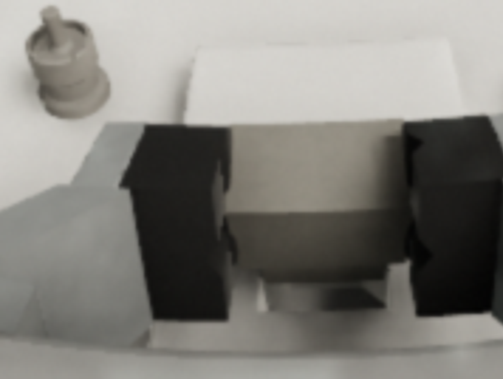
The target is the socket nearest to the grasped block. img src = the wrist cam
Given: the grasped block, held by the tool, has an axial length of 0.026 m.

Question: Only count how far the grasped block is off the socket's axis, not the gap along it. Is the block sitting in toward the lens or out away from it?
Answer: out
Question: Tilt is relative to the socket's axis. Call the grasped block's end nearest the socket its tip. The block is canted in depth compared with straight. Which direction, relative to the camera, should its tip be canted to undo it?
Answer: Toward the camera
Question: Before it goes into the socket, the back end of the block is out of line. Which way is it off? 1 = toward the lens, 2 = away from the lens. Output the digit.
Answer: 1
